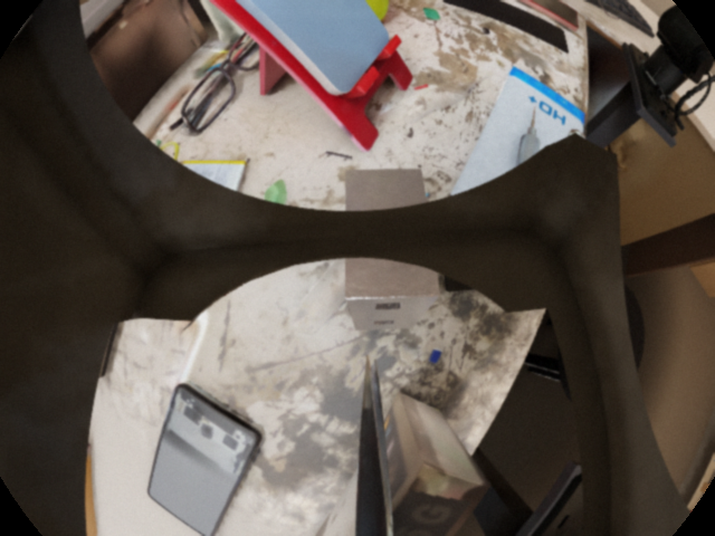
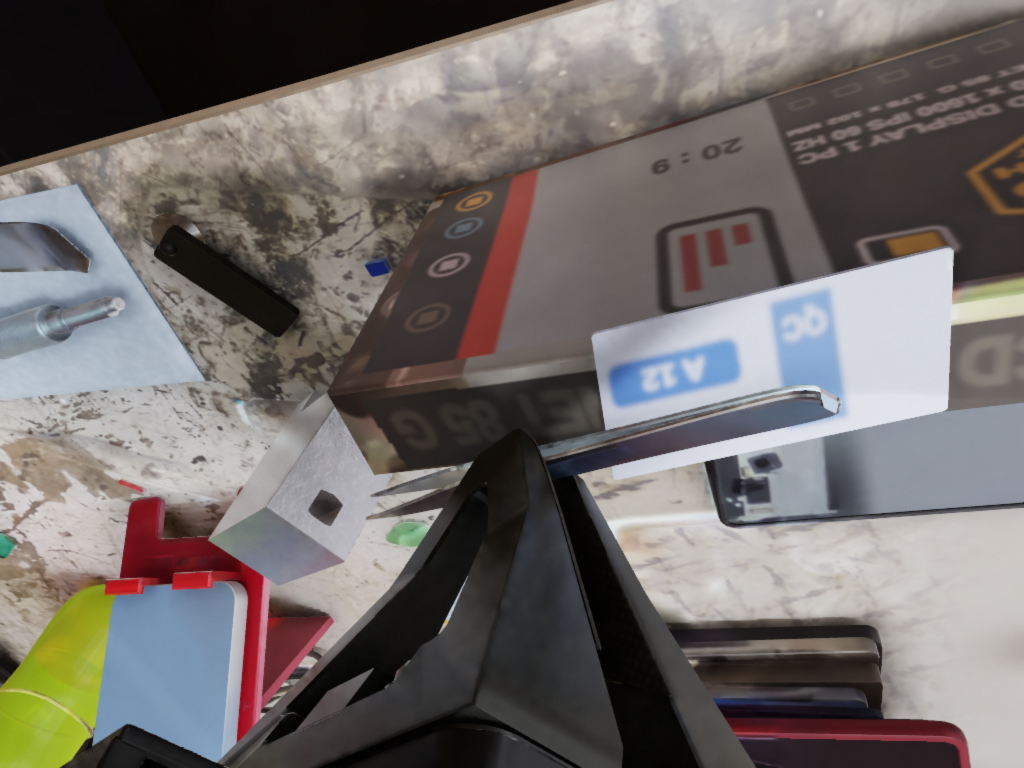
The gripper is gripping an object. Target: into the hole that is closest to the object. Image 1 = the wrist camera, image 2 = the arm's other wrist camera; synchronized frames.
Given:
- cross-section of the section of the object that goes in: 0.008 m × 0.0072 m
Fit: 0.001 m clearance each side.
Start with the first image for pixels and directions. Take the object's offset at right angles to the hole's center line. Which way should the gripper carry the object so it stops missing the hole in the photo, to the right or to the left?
It should carry it to the right.
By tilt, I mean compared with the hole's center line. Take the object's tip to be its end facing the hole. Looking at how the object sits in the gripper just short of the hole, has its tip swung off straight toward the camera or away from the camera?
Its tip has swung 8° away from the camera.
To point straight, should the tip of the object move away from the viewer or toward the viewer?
toward
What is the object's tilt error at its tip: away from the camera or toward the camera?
The tip is off by 8° away from the camera.
